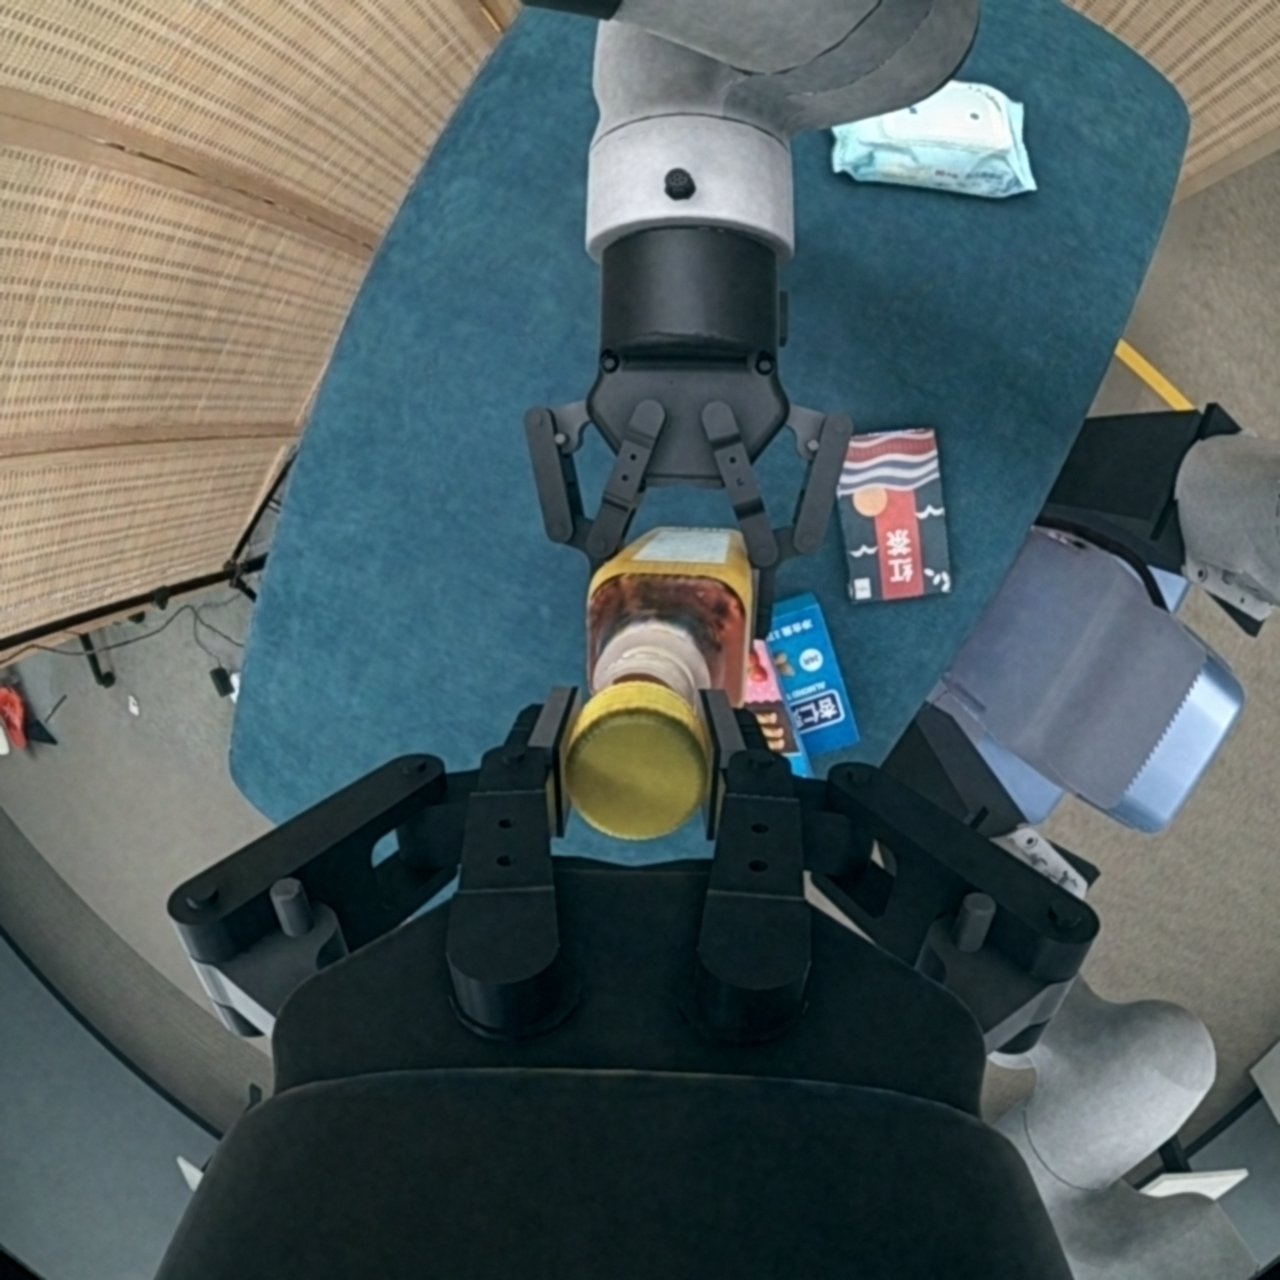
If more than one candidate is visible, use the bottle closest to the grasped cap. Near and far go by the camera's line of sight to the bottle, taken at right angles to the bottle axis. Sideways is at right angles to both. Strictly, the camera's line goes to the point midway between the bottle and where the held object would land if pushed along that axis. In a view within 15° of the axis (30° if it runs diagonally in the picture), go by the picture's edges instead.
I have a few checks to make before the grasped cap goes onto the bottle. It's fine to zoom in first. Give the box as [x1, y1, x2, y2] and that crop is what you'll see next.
[460, 560, 710, 810]
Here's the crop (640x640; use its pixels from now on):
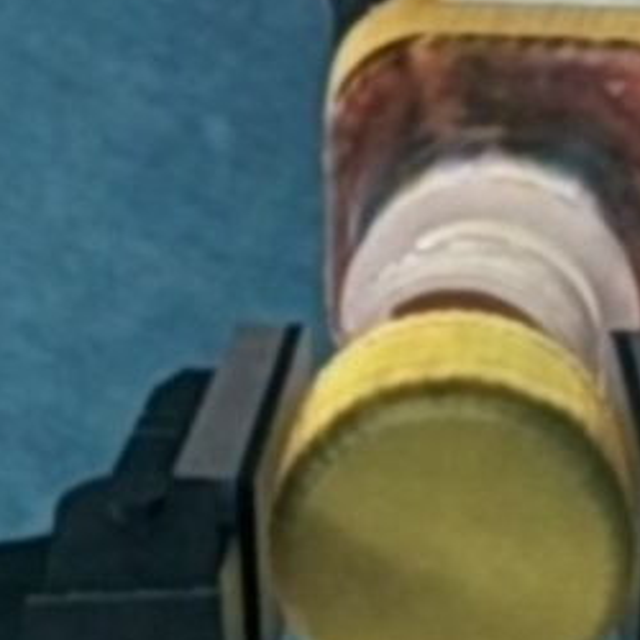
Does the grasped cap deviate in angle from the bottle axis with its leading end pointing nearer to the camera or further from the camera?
Further
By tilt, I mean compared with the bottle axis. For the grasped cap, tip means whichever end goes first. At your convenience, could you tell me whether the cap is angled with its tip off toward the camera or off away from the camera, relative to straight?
Away
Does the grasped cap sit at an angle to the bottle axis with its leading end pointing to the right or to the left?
Left
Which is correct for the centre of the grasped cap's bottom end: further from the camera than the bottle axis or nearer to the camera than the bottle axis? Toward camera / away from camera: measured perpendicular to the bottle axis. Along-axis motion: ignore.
Further
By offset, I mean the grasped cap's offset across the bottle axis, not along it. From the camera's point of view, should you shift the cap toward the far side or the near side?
The near side
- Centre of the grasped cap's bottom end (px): (454, 465)
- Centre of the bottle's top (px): (460, 390)
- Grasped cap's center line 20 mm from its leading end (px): (451, 558)
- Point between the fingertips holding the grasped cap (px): (455, 443)
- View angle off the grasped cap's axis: 23 degrees
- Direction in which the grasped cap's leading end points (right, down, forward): [0.01, -0.23, 0.97]
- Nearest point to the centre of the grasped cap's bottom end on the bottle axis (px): (438, 441)
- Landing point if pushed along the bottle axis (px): (475, 412)
